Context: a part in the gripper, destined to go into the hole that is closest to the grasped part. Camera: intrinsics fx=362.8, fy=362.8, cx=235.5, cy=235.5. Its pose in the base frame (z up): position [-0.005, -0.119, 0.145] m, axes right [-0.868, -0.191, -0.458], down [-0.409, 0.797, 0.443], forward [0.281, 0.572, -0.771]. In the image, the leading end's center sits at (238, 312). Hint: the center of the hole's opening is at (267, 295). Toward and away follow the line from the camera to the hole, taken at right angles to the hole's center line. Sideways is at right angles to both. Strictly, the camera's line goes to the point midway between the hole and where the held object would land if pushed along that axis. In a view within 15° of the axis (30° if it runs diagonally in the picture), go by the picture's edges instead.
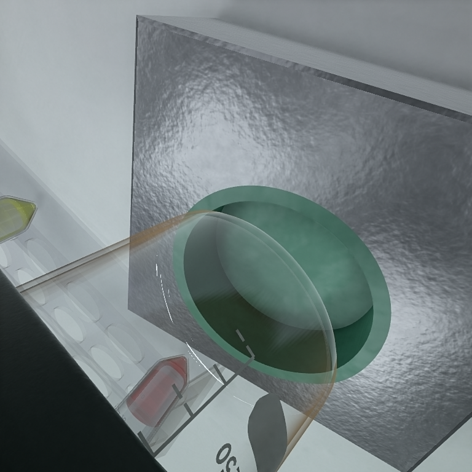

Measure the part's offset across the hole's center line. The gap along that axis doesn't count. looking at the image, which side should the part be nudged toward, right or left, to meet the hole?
right

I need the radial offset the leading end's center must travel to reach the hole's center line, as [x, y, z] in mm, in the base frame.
[-3.4, 7.1, 0.0]

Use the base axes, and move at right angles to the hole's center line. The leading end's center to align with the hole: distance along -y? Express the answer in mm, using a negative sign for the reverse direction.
-7.1

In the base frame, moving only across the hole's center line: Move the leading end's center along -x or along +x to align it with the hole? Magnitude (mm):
-x, 3.4 mm

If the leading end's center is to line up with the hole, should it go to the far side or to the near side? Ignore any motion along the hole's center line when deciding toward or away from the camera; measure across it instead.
far side

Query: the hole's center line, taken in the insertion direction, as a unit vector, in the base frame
[0.00, 0.00, -1.00]

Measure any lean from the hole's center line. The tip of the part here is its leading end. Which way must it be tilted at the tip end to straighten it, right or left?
left

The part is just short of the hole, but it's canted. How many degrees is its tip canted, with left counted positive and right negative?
-12°

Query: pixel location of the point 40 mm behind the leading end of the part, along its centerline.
(131, 398)

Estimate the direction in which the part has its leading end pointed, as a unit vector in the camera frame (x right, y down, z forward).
[0.64, -0.37, 0.67]

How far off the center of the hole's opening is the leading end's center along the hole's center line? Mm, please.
20.5 mm

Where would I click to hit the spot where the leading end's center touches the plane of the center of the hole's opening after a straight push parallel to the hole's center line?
(264, 277)

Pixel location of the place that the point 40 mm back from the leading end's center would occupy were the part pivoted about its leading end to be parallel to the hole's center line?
(158, 418)
